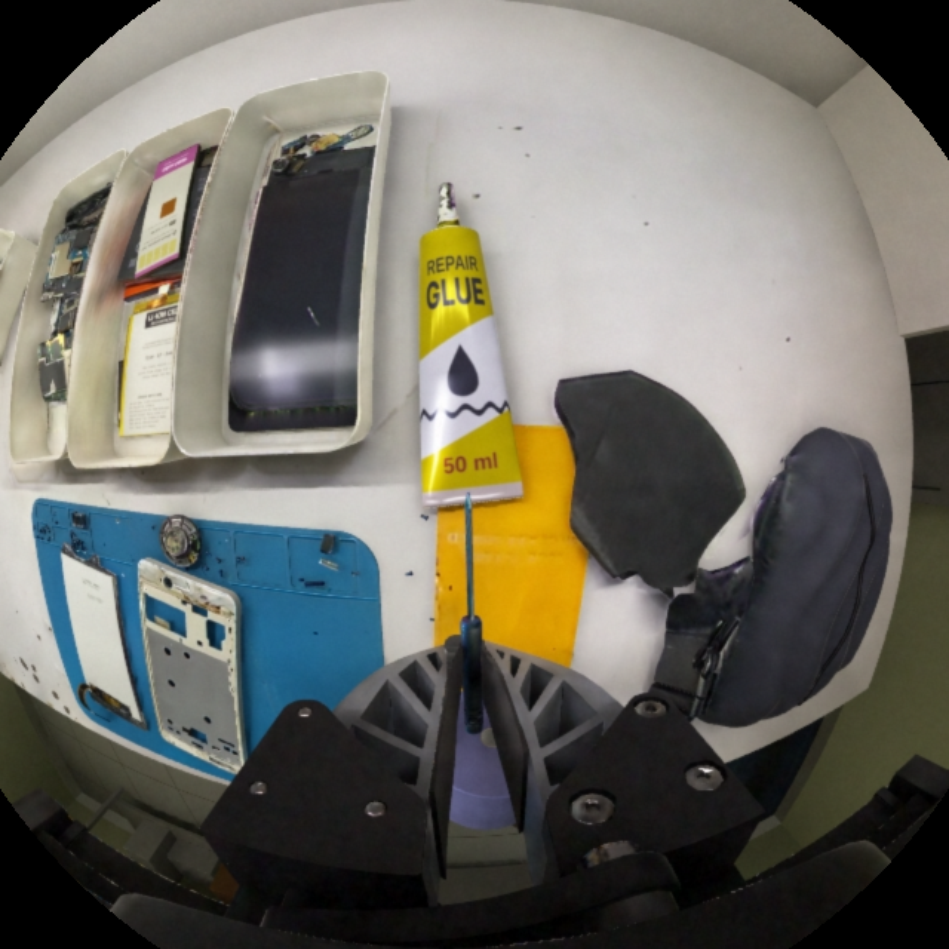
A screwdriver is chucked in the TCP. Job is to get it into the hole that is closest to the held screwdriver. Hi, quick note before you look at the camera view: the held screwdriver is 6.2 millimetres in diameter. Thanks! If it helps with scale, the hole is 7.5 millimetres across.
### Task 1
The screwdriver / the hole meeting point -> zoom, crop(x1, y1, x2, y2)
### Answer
crop(380, 660, 530, 810)
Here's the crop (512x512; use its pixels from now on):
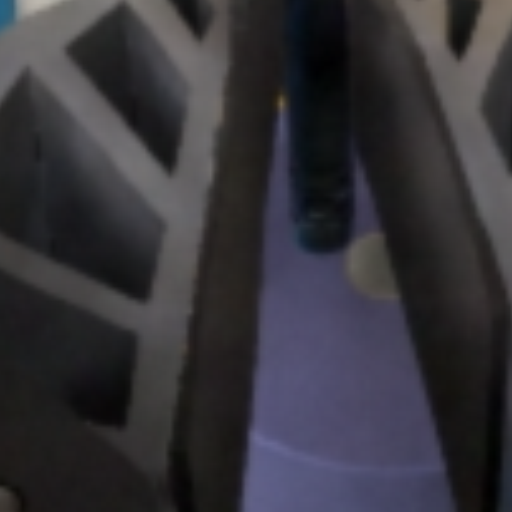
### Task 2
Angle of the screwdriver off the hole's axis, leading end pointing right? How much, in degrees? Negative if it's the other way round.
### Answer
+5
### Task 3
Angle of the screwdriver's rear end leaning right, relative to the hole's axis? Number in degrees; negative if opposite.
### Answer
-5
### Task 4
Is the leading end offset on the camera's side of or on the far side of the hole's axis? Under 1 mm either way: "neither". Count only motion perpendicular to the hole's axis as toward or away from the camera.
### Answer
Camera's side
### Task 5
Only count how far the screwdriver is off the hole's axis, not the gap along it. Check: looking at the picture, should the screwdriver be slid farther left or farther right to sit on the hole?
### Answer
Farther right
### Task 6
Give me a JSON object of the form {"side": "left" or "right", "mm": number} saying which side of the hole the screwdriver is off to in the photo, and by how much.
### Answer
{"side": "left", "mm": 6.6}
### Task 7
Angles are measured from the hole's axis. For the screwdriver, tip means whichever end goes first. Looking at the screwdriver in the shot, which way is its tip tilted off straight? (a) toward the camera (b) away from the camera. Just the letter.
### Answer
a
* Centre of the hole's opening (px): [386, 265]
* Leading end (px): [322, 236]
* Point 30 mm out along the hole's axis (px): [414, 94]
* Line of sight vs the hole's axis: 32°
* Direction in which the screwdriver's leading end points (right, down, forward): [0.02, 0.98, 0.17]
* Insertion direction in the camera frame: [-0.05, 0.94, 0.35]
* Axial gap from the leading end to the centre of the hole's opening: 8.5 mm
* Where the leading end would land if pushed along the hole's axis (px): [318, 277]
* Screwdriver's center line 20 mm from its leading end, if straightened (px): [334, 118]
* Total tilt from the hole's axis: 11°
